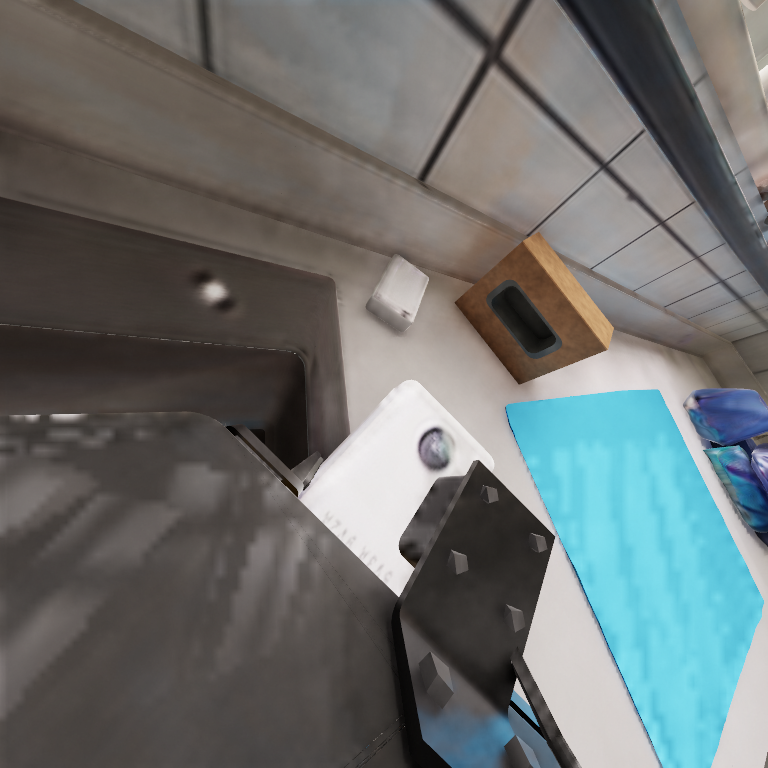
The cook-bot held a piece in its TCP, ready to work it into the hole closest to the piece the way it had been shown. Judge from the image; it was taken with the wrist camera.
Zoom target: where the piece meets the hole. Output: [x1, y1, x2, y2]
[310, 190, 660, 540]
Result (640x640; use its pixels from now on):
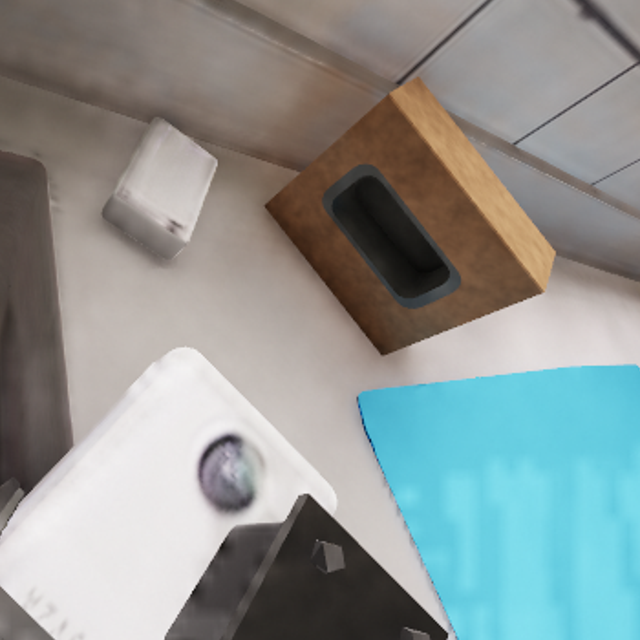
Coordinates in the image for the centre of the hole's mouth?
(388, 239)
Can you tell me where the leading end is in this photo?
(250, 420)
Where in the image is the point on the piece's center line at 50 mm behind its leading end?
(149, 547)
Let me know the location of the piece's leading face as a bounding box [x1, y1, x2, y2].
[169, 341, 342, 491]
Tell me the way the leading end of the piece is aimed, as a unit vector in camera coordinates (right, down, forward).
[0.66, -0.67, 0.35]
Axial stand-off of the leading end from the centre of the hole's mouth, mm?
161.3 mm
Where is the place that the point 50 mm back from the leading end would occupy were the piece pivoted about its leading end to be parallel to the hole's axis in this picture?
(155, 536)
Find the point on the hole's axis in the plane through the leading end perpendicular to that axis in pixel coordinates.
(234, 418)
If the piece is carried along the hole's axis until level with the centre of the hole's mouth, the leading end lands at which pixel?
(400, 237)
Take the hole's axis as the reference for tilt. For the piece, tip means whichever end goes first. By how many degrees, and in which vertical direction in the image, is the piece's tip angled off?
16° up
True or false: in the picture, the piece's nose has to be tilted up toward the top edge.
False
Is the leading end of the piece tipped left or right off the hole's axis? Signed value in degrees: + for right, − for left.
4
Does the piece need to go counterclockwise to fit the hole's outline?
No
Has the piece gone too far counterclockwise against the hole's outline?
Yes
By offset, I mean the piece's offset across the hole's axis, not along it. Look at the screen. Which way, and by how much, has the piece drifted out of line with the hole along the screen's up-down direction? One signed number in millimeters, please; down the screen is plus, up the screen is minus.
-2.7 mm
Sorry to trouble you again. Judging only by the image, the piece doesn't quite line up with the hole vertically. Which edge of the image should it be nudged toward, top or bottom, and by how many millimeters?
Bottom, 2.7 mm
